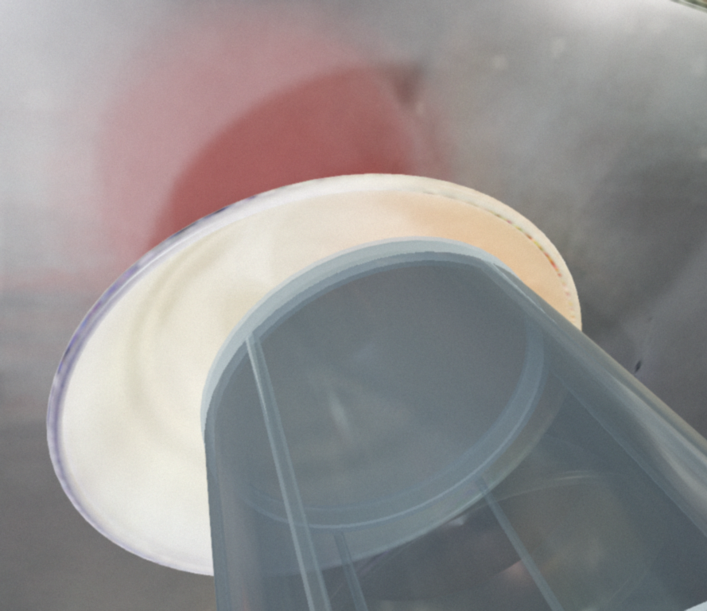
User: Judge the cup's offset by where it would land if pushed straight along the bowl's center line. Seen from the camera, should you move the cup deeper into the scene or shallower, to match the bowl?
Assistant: Deeper
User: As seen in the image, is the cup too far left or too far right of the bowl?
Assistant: Too far right
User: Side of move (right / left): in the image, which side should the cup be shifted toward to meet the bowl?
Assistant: Left
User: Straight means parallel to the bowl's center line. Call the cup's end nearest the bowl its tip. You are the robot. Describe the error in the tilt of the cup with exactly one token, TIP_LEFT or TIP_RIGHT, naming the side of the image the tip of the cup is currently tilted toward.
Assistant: TIP_LEFT
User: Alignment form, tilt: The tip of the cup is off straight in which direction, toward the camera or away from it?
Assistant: The tip is off straight by 2° away from the camera.
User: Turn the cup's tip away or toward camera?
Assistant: toward
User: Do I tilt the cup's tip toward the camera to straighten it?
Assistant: Yes.
